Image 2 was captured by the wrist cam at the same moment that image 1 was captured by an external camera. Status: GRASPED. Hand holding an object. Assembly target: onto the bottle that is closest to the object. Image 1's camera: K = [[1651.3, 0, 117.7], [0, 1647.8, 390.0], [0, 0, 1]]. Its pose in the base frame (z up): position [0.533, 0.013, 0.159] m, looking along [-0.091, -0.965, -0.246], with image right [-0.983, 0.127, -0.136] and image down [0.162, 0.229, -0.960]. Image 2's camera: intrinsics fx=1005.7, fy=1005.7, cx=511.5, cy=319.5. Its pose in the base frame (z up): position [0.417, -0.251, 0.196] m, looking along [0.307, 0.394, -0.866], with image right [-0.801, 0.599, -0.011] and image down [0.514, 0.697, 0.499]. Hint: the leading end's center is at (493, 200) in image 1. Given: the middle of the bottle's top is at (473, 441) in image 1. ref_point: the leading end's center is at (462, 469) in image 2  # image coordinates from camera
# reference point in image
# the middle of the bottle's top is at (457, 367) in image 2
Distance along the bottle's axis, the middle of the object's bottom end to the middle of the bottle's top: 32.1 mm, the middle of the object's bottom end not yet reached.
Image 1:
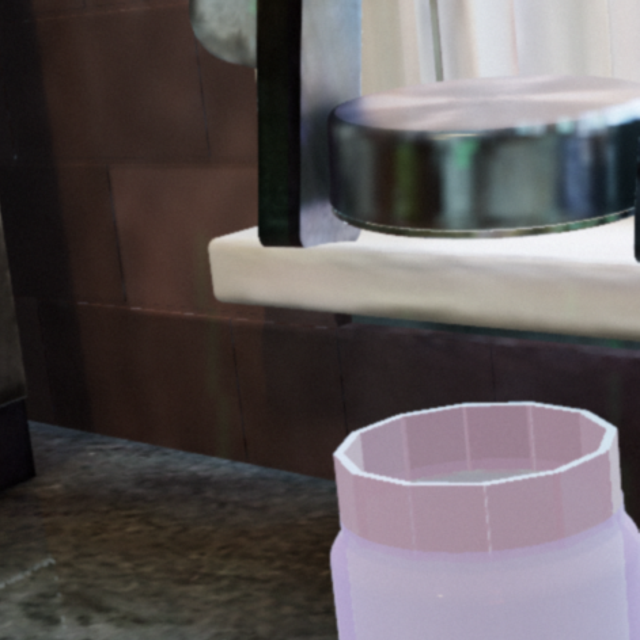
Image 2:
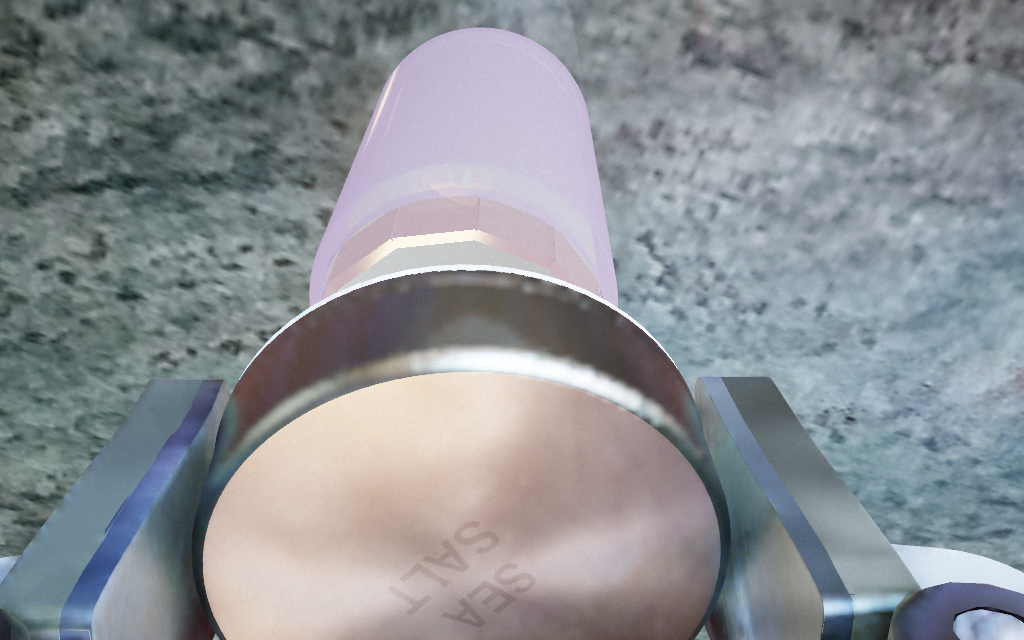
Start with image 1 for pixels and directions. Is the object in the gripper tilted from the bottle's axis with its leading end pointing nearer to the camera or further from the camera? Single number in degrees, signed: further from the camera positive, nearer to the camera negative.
+4
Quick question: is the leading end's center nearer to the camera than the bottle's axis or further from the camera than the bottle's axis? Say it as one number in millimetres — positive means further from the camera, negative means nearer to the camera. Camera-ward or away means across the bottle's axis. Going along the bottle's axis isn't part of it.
+7.9
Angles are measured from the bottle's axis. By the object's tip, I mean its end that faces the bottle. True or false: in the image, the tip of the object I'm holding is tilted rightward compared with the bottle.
False
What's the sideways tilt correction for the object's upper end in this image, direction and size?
Left, 3°
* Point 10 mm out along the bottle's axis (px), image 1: (467, 372)
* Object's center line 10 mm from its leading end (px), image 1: (491, 128)
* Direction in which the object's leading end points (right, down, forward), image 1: [0.10, 0.94, 0.32]
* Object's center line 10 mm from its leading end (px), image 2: (465, 547)
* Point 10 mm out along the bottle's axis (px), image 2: (452, 413)
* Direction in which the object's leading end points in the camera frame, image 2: [-0.06, -0.53, 0.84]
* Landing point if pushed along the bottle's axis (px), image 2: (477, 303)
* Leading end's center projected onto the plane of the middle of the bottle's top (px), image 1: (511, 421)
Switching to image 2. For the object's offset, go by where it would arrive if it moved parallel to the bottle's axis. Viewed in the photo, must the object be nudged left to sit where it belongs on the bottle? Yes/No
Yes
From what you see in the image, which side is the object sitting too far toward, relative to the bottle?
The right
